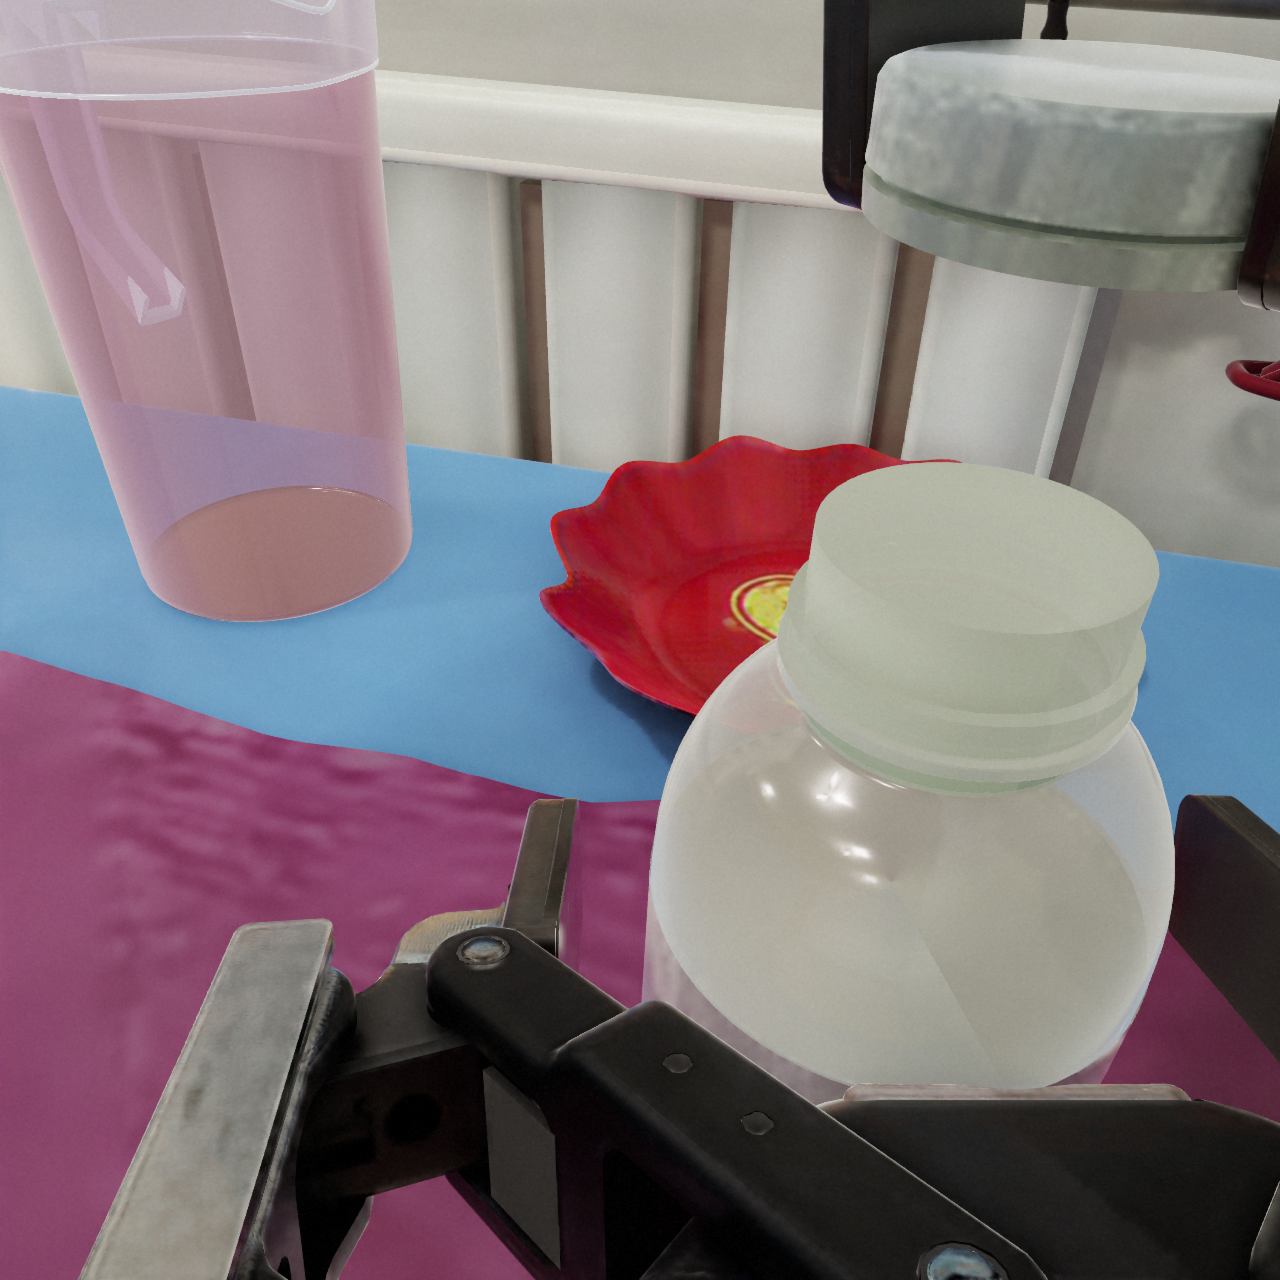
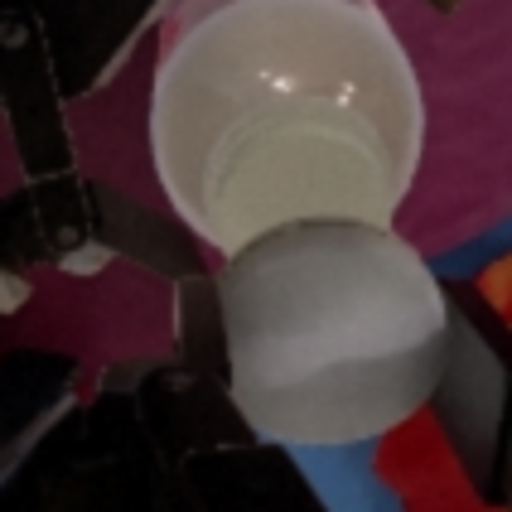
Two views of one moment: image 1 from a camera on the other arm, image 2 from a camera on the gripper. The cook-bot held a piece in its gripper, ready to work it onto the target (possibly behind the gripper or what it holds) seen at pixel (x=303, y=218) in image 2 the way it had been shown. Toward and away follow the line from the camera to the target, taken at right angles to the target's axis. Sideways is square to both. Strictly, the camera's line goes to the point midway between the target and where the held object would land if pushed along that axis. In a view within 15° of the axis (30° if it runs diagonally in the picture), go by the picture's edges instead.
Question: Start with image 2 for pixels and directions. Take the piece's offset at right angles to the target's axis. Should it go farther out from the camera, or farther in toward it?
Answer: Farther in toward the camera, 3.1 mm.

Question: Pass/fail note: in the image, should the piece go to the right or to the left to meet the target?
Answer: To the right
